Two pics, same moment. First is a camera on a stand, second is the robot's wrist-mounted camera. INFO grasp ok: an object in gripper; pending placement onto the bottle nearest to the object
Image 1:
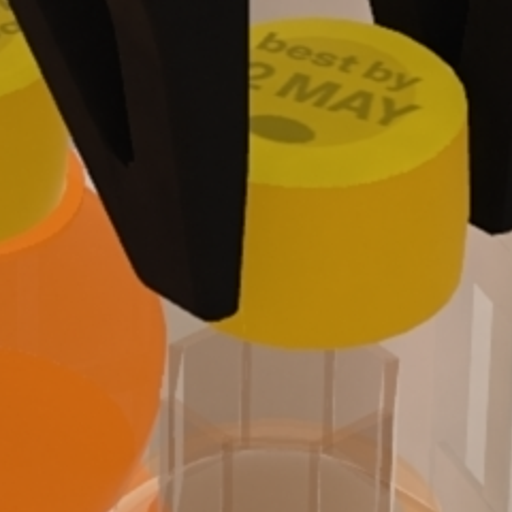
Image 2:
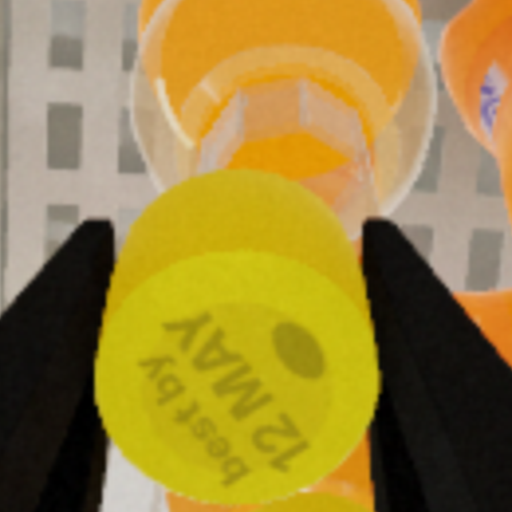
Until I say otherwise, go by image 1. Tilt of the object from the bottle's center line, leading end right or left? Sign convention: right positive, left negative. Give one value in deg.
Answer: +1
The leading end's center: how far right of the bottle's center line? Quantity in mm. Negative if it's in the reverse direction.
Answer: +3
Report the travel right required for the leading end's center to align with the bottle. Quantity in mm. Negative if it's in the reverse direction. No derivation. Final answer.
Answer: -3
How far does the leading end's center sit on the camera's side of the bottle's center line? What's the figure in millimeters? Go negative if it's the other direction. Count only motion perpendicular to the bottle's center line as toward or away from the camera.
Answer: -7
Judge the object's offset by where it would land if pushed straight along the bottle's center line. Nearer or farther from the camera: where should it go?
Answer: nearer
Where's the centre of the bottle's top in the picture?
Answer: [280, 378]
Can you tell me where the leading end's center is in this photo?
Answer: [314, 263]
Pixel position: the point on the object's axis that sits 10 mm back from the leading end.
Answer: [314, 173]
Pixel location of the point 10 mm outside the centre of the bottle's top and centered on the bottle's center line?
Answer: [282, 289]
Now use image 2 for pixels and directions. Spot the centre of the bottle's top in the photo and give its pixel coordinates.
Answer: [289, 208]
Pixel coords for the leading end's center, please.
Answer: [237, 281]
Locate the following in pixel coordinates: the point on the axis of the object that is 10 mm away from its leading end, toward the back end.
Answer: [237, 333]
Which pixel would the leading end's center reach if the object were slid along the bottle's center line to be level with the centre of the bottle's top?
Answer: [239, 245]
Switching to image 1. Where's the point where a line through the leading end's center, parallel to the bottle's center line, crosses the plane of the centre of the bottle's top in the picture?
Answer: [312, 334]
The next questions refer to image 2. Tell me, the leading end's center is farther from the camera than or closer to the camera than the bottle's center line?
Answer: farther
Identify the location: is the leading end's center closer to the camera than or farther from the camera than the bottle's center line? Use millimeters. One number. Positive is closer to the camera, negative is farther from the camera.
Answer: -5
